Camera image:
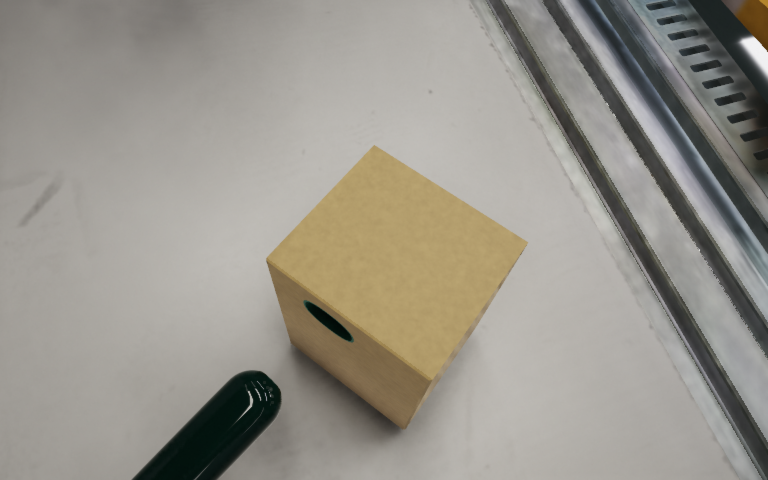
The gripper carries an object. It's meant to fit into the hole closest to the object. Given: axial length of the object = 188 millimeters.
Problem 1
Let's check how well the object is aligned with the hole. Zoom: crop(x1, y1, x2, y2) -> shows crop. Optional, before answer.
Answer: crop(170, 230, 420, 480)
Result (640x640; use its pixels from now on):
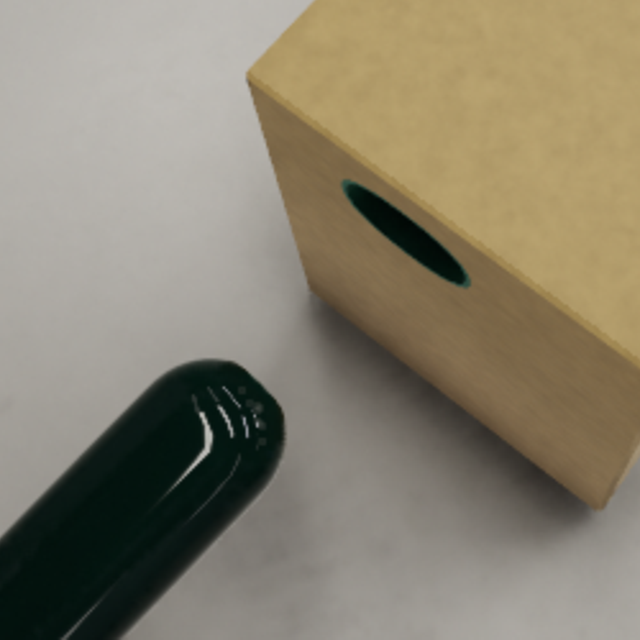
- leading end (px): [261, 382]
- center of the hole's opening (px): [405, 234]
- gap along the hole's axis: 0.0200 m
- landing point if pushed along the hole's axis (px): [398, 219]
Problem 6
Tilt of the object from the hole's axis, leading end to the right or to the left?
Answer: right
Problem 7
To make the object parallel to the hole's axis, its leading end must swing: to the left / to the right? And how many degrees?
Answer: left, 4.3°
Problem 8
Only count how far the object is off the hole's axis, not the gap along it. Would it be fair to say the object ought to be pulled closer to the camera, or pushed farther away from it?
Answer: pushed
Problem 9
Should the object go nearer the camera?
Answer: No
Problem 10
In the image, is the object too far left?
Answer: Yes
